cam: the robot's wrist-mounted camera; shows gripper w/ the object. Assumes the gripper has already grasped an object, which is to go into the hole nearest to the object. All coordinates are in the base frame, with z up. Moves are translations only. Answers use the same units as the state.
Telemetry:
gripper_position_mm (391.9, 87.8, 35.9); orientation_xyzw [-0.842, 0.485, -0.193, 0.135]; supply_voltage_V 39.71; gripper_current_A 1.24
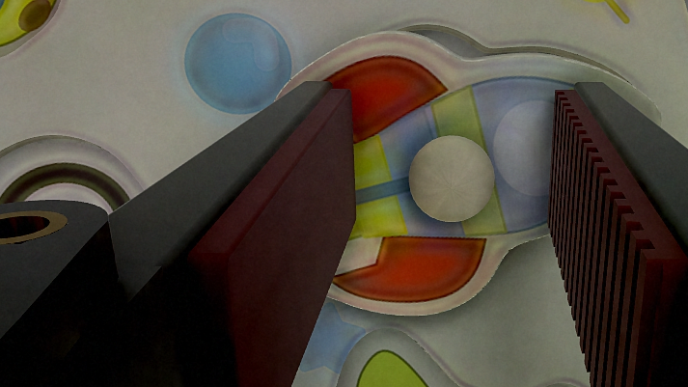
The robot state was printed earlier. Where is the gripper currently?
(391.9, 87.8, 35.9)

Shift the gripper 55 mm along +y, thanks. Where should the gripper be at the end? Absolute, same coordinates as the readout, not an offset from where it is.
(391.9, 142.8, 35.9)
